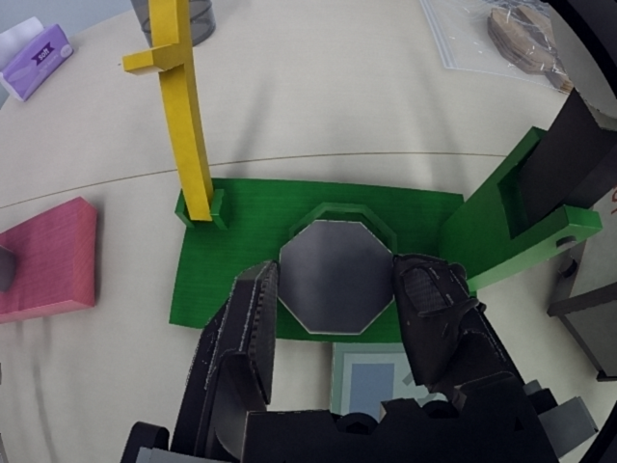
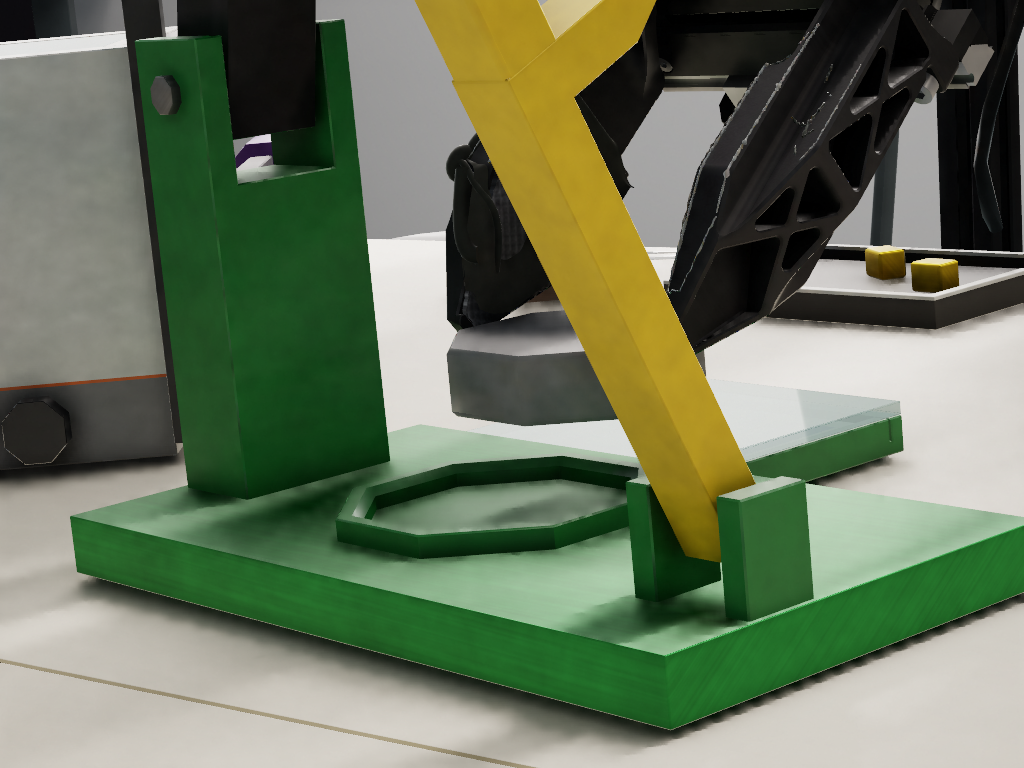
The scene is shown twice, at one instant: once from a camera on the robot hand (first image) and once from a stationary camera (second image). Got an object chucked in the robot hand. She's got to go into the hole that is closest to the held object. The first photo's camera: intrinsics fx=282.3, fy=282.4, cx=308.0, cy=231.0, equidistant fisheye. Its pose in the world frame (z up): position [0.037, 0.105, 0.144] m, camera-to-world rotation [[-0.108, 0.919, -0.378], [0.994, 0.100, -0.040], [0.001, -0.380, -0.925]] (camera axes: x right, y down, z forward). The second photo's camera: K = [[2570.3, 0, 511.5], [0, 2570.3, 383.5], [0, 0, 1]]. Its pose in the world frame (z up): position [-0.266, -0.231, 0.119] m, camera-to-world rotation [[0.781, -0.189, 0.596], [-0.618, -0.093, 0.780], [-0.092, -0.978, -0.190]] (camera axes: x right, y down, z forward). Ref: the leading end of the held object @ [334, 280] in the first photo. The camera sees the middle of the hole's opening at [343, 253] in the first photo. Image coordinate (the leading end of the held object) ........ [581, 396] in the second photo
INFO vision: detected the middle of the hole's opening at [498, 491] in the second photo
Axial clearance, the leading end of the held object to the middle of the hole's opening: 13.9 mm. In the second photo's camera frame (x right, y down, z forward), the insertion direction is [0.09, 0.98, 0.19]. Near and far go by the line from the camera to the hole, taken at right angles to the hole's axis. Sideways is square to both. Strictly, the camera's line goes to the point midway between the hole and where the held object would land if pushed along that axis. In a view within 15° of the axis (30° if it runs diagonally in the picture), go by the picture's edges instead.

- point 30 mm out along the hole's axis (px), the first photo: [352, 228]
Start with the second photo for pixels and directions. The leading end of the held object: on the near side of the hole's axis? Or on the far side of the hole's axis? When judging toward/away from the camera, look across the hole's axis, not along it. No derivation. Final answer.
far side
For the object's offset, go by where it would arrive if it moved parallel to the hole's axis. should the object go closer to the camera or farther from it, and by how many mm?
closer to the camera, 7.2 mm
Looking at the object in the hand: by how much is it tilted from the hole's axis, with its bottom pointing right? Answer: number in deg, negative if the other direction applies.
-0.2
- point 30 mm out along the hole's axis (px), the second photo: [482, 321]
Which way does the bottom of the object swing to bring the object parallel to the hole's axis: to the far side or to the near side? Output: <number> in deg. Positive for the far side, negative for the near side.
-0.1
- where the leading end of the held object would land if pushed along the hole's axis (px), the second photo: [588, 473]
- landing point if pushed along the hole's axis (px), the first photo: [331, 287]
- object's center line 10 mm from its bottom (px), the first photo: [336, 275]
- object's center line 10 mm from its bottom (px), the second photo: [576, 340]
